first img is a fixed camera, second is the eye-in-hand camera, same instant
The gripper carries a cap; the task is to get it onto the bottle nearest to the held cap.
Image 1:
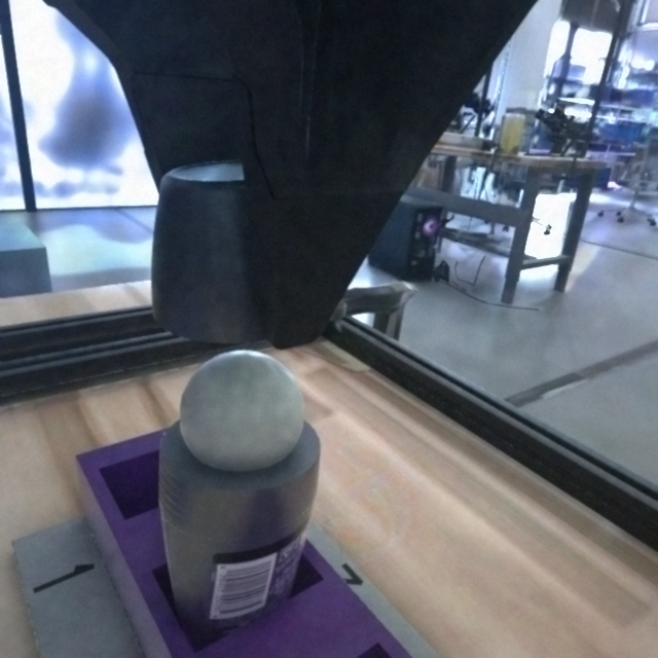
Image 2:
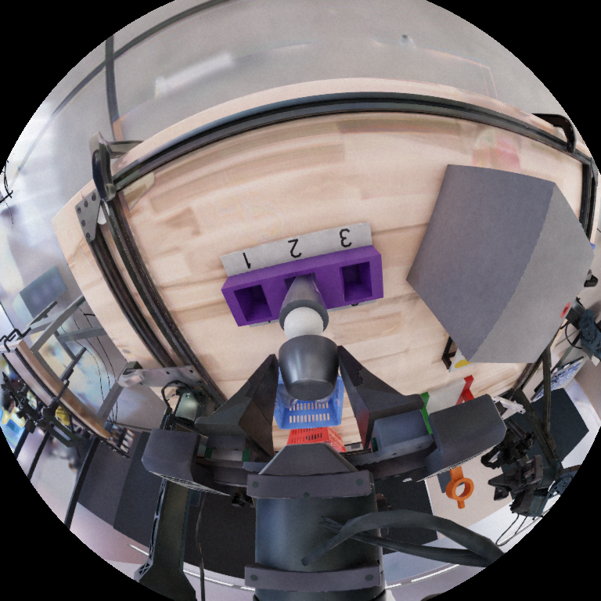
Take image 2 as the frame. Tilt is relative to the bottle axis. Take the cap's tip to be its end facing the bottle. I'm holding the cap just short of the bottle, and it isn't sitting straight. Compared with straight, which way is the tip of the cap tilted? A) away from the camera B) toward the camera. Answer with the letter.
B
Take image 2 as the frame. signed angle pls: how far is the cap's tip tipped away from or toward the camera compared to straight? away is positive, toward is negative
-6°
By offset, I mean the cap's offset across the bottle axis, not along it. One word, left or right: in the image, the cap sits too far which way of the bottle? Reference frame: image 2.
right
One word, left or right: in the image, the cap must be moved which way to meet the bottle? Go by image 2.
left
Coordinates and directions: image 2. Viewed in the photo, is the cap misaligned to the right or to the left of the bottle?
Right
